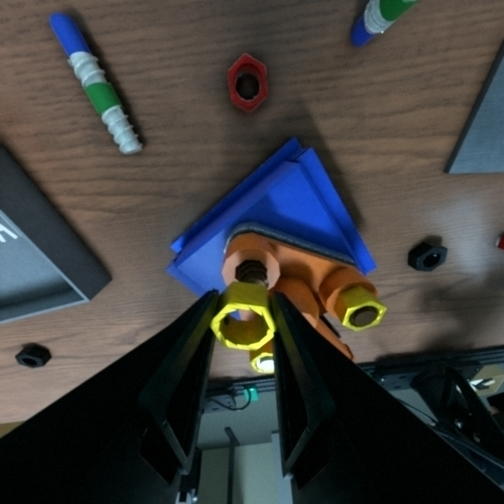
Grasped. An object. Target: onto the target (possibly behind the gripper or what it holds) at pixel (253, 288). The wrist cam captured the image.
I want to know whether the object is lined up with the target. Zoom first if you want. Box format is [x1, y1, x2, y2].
[210, 250, 310, 350]
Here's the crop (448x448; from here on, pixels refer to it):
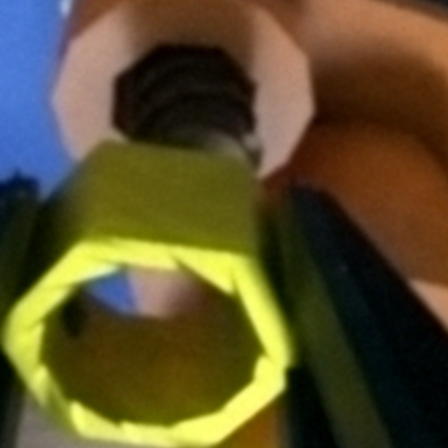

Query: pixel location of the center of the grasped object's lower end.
(157, 245)

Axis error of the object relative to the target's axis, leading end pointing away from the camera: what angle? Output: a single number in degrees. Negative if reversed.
4

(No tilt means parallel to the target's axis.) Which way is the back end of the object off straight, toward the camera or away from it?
Toward the camera, by 4°.

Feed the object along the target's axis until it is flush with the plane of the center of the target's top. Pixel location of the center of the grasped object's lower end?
(156, 158)

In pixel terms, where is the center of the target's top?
(194, 171)

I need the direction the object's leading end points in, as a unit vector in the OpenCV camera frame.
[0.01, -0.42, 0.91]

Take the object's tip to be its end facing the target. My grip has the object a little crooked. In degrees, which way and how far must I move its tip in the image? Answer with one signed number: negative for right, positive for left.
3°

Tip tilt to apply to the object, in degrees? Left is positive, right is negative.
+3°

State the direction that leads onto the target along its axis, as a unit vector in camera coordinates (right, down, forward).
[-0.05, -0.48, 0.88]

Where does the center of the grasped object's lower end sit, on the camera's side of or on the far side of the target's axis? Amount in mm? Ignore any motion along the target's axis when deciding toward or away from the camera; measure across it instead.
Camera's side, 2.7 mm

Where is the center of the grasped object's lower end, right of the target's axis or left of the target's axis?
Left

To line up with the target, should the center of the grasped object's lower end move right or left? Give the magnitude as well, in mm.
Right, 5.4 mm
